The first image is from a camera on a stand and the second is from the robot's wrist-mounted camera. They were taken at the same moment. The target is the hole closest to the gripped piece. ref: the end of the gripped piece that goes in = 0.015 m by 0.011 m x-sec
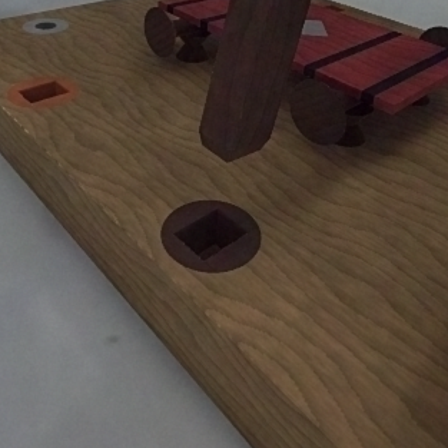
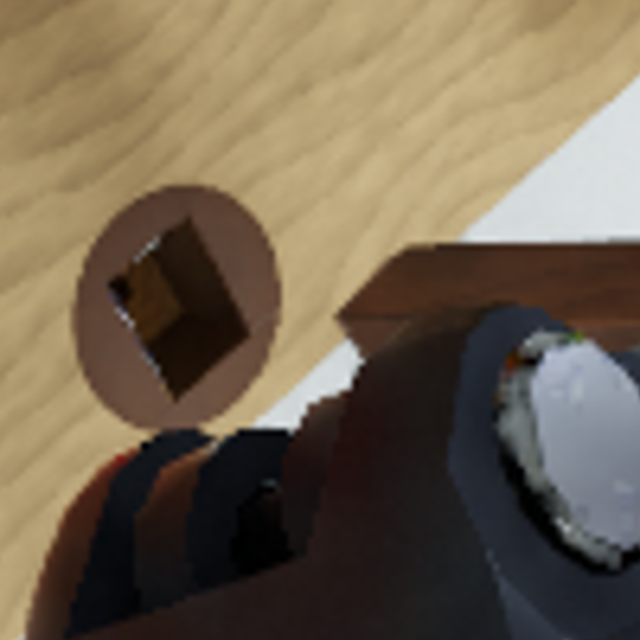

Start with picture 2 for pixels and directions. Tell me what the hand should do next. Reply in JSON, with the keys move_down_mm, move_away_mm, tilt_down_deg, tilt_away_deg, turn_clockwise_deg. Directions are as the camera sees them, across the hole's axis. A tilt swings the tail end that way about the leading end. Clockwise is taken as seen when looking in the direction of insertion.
{"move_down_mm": 3.8, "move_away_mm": -3.6, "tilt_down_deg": 8, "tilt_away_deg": 5, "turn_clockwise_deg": 4}
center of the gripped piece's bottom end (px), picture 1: [231, 148]
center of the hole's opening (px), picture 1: [211, 233]
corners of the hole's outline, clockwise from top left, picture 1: [175, 234], [218, 209], [246, 232], [203, 259]
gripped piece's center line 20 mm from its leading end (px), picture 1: [251, 74]
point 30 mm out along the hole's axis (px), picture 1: [217, 142]
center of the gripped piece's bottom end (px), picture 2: [391, 336]
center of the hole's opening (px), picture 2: [180, 309]
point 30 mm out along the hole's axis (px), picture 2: [346, 363]
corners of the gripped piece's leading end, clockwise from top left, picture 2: [384, 254], [453, 355], [398, 418], [326, 316]
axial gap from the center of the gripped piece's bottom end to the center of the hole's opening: 31.3 mm
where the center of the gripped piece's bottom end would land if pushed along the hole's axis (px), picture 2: [215, 284]
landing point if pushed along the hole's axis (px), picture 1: [223, 244]
